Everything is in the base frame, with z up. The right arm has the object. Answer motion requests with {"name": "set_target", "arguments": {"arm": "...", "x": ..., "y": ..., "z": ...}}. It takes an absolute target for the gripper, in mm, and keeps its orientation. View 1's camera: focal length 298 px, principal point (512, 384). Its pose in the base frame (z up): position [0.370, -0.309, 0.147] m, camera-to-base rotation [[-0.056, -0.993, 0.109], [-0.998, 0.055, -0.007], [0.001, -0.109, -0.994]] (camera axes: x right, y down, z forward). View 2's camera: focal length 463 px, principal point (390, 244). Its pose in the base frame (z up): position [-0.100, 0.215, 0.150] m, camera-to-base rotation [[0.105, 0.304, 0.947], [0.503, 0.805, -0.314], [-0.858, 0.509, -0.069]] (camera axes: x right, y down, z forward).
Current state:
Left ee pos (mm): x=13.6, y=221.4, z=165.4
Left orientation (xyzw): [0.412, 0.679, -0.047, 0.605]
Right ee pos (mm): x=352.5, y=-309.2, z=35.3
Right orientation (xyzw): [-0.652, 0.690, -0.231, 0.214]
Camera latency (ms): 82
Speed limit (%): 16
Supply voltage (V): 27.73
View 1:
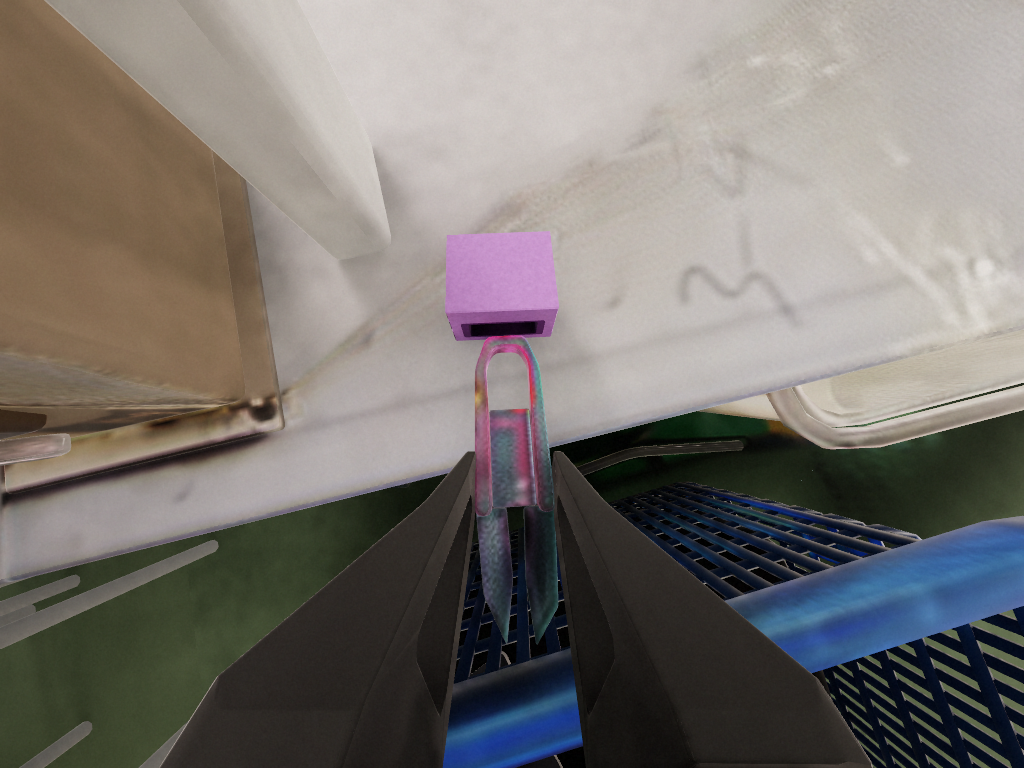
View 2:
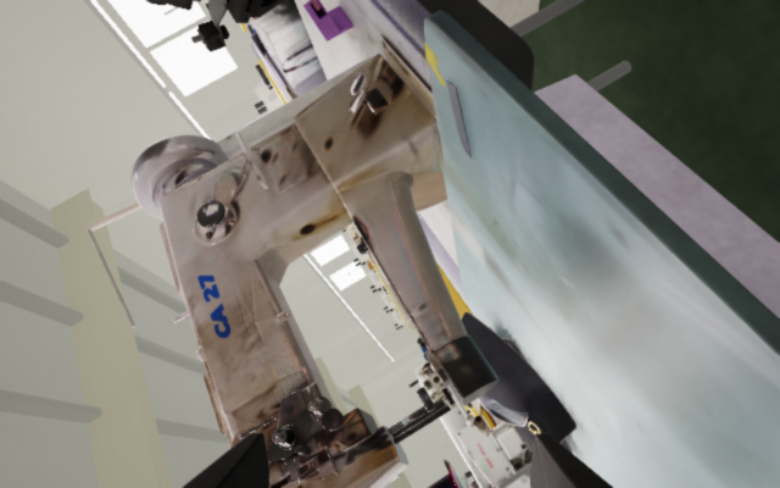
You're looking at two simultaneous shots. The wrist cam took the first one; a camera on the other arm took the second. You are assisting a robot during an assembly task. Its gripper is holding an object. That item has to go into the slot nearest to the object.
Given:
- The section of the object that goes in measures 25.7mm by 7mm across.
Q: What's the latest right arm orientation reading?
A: [-0.652, 0.690, -0.231, 0.214]
